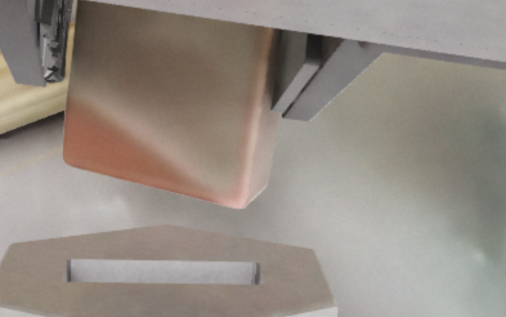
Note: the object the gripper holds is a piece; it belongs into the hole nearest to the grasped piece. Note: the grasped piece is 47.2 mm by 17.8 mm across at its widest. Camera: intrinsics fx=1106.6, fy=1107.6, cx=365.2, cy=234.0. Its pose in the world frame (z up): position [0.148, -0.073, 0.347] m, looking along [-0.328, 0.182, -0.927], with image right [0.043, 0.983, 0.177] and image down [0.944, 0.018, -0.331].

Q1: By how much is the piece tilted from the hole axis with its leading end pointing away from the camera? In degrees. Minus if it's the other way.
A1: 9
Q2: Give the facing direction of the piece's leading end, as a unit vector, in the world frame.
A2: [0.72, -0.09, -0.69]
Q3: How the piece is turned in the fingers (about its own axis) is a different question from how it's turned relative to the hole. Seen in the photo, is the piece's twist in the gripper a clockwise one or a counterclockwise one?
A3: It's a clockwise twist.
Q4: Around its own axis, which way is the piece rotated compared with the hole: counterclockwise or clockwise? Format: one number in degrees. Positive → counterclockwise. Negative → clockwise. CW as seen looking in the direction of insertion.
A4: -22
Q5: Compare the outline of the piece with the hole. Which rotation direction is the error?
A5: Clockwise
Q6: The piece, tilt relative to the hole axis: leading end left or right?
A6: Left
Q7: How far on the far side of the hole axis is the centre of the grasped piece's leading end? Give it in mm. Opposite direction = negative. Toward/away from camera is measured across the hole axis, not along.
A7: -0.5
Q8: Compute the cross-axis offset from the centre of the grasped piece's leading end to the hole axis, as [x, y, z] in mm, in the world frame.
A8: [-0.3, 0.5, -0.4]
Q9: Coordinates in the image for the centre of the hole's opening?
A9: [164, 271]
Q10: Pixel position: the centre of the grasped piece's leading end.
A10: [164, 179]
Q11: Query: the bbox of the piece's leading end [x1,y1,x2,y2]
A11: [58, 146, 266, 215]
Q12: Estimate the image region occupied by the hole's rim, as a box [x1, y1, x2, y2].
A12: [60, 259, 264, 284]
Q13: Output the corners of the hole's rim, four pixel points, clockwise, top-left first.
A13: [67, 259], [259, 262], [264, 284], [60, 281]
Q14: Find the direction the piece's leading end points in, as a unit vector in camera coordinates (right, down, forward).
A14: [-0.18, 0.91, 0.38]
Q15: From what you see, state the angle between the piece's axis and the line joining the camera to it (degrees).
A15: 69°
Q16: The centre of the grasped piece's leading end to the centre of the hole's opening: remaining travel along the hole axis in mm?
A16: 23.3 mm
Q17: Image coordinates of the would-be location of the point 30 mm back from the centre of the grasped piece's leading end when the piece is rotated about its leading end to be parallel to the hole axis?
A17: [166, 52]
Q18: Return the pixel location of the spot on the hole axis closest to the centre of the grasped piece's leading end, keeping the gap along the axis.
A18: [166, 178]
